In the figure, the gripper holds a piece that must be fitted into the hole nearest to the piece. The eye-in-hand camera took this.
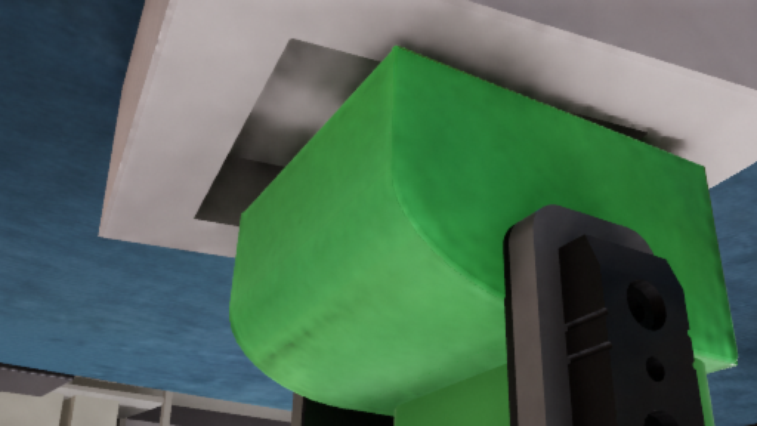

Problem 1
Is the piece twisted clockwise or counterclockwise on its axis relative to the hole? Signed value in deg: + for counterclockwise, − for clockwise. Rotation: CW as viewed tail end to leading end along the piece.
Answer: -5

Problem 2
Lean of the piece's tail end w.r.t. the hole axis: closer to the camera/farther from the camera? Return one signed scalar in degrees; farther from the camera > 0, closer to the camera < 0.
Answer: -1

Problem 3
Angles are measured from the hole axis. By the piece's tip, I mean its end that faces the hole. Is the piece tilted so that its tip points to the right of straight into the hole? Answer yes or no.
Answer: yes

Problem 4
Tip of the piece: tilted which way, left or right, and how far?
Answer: 2° to the right

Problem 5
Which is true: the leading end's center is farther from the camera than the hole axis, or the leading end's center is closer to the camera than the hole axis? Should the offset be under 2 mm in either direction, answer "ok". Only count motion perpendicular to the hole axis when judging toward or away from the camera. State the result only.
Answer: ok

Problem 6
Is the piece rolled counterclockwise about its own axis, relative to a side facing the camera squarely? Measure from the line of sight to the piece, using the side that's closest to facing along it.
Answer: No
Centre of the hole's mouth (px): (399, 180)
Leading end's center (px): (455, 191)
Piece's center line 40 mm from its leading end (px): (458, 403)
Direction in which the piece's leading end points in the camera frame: [0.03, -0.89, 0.46]
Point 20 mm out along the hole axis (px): (401, 277)
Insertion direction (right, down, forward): [-0.01, -0.90, 0.44]
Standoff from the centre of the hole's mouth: 3.3 mm
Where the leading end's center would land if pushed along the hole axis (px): (454, 175)
